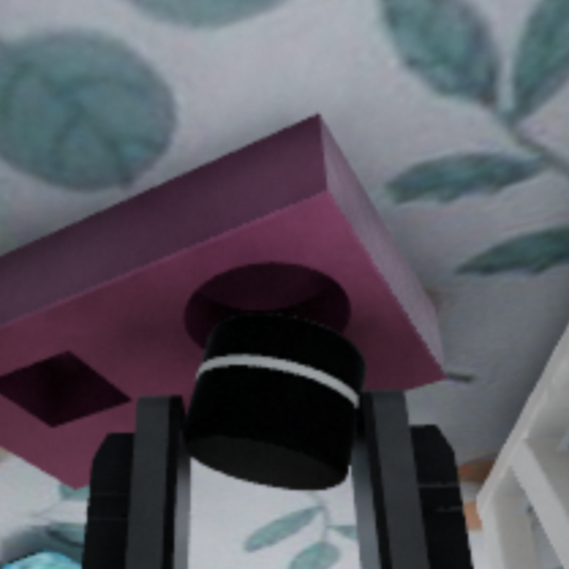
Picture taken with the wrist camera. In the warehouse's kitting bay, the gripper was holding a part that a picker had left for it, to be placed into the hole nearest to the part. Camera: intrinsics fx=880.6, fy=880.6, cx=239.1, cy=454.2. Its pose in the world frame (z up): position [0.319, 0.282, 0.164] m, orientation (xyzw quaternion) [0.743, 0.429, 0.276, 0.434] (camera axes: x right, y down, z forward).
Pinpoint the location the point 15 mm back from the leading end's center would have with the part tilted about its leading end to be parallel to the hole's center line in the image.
(294, 424)
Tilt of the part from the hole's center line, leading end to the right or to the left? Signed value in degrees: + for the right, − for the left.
+15.8
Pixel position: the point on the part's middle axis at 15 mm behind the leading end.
(269, 430)
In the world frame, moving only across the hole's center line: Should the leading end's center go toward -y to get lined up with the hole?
Yes
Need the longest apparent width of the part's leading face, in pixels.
159
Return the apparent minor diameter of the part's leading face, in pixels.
65
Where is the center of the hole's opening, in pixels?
(267, 317)
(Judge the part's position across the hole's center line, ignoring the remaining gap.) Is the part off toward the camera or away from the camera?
toward the camera
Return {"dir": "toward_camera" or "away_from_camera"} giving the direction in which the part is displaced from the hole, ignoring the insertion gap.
{"dir": "toward_camera"}
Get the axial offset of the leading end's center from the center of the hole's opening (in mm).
7.4
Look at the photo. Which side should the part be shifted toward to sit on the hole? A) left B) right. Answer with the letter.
A
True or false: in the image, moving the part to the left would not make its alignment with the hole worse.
True
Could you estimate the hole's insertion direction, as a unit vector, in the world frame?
[0.00, 0.00, -1.00]
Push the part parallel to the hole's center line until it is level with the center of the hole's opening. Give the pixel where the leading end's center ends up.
(286, 311)
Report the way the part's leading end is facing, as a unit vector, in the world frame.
[-0.05, 0.32, -0.95]
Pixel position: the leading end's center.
(289, 347)
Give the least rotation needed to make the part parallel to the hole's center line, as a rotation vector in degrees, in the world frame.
[-19, -3, 0]
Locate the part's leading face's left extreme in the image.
(211, 333)
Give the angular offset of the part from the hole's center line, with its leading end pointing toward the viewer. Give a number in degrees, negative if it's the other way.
+10.4
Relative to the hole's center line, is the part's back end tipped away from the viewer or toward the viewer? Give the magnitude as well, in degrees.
10.4° away
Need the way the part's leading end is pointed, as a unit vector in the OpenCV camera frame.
[0.22, -0.93, 0.28]
